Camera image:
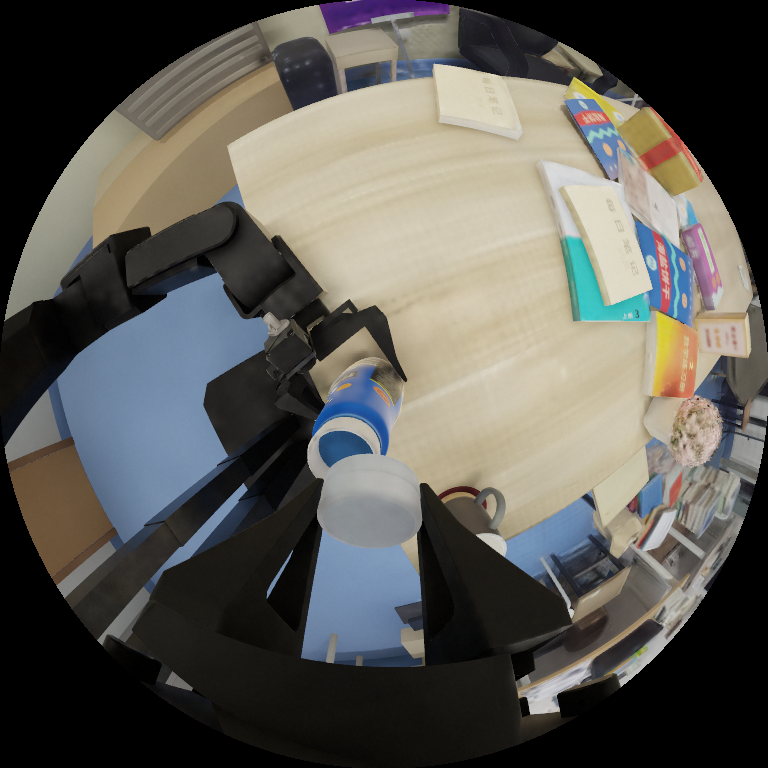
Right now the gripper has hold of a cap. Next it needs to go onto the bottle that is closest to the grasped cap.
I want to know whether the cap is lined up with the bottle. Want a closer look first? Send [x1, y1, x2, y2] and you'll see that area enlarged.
[280, 390, 510, 620]
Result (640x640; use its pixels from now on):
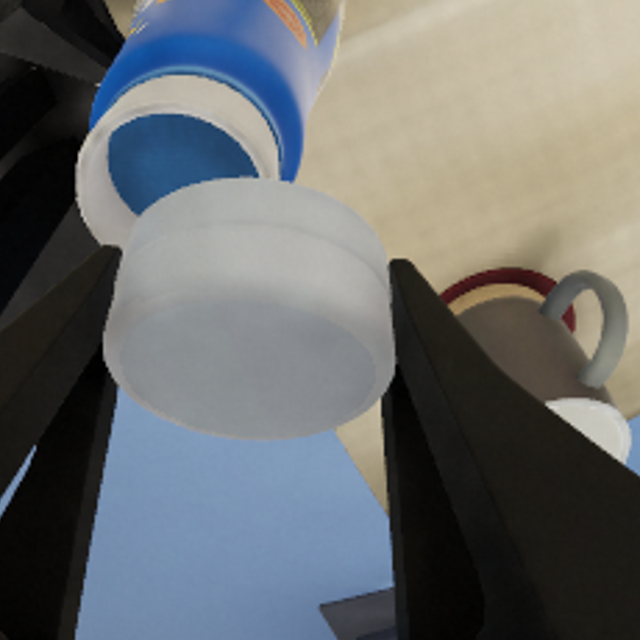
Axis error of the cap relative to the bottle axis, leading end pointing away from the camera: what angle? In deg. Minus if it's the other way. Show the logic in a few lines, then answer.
Leading end at (255, 272)
20 mm back along its center line: (247, 377)
If it were straight, that would be at (248, 347)
The difference has a component of 34.0 px away from the camera
At about 5.67 px/mm, that's 34.0 / 5.67 = 6.0 mm
Its tail end leans asin(6.0 / 20) = 17° that way, so its leading end points toward the camera
Answer: -17
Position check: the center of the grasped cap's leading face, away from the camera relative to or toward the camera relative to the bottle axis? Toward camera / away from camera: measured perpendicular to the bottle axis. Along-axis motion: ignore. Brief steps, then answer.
Leading end at (255, 272), bottle at (173, 197)
Gap along the axis ≈ 11.6 mm
Pushed straight on, it lands at (258, 237)
Its miss has a component of 20.2 px away from the camera
Scale that way ≈ 5.18 px/mm
Offset = 20.2 / 5.18 = 3.9 mm
Answer: away
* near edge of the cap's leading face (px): (285, 178)
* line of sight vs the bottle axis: 27°
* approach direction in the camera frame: [0.01, -0.15, 0.99]
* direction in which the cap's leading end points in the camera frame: [0.02, -0.44, 0.90]
